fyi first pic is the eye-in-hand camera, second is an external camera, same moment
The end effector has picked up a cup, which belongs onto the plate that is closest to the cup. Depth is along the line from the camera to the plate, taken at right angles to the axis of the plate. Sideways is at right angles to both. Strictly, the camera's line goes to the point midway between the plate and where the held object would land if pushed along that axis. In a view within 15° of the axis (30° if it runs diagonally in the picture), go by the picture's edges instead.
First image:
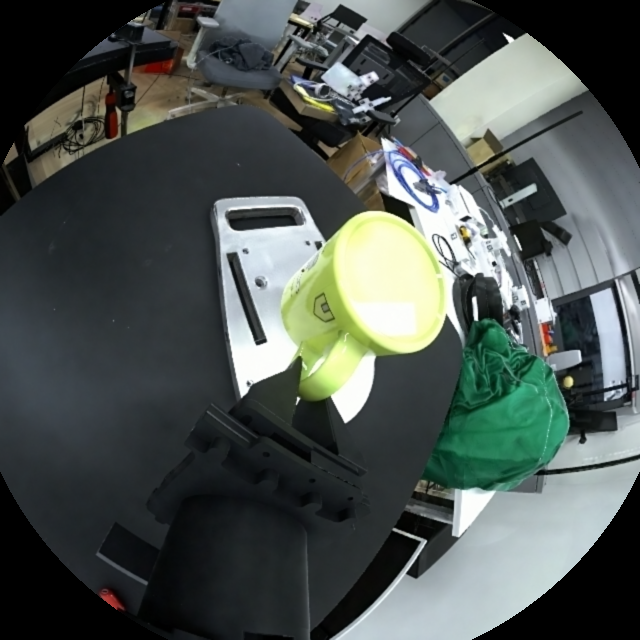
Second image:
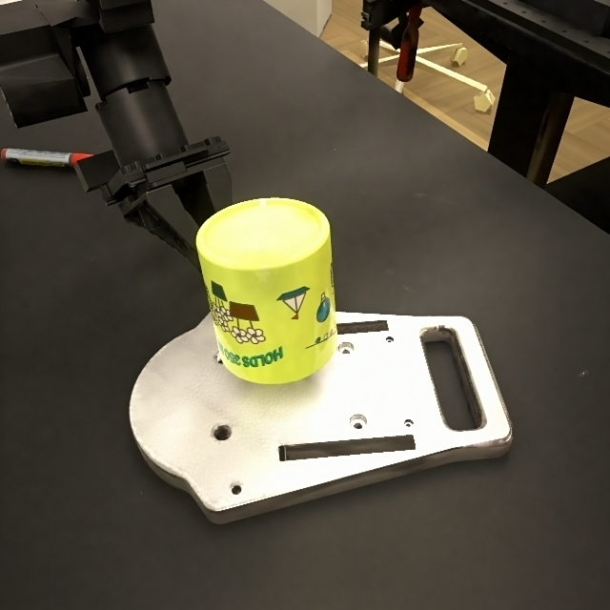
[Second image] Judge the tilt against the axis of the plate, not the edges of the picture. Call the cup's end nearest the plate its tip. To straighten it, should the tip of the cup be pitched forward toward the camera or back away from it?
The tip should be pitched back away from the camera.
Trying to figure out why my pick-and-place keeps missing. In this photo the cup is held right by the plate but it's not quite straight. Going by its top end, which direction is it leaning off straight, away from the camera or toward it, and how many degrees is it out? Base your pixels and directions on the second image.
Away from the camera, 9°
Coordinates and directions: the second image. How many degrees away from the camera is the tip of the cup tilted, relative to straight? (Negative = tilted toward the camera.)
-9°
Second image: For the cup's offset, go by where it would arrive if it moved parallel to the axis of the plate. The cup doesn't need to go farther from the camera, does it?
No, it doesn't.
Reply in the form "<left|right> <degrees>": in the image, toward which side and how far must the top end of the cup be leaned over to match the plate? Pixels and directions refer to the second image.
right 2
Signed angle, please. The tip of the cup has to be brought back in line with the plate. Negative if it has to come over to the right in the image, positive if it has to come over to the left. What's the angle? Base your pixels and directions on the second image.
2°
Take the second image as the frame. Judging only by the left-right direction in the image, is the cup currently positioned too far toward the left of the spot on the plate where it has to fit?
Yes
